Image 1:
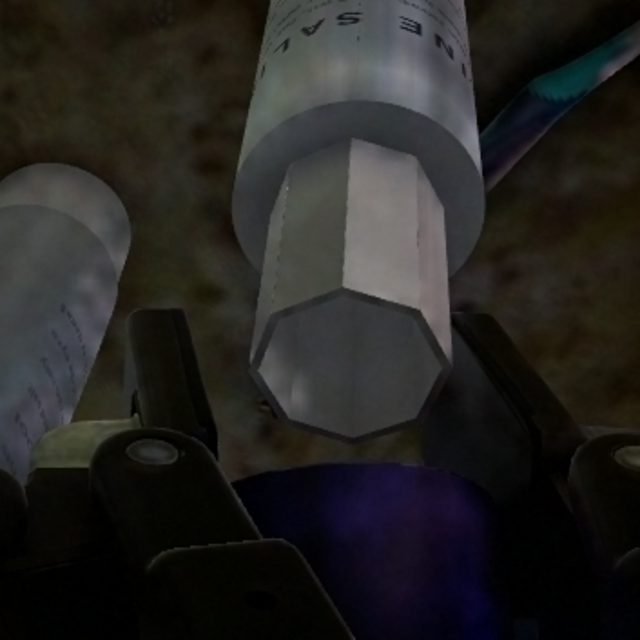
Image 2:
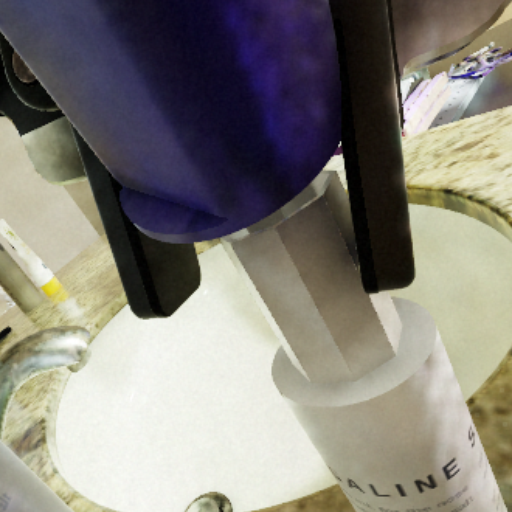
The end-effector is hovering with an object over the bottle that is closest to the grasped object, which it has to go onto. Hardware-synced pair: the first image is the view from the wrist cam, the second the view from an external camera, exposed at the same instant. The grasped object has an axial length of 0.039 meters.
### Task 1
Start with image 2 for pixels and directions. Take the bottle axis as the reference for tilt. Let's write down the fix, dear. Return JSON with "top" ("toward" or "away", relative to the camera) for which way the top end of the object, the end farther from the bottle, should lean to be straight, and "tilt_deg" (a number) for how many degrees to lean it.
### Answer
{"top": "away", "tilt_deg": 27}
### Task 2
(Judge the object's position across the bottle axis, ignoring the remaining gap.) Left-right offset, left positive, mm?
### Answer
3 mm
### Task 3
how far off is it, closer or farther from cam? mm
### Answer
closer, 10 mm
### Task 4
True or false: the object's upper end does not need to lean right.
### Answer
true
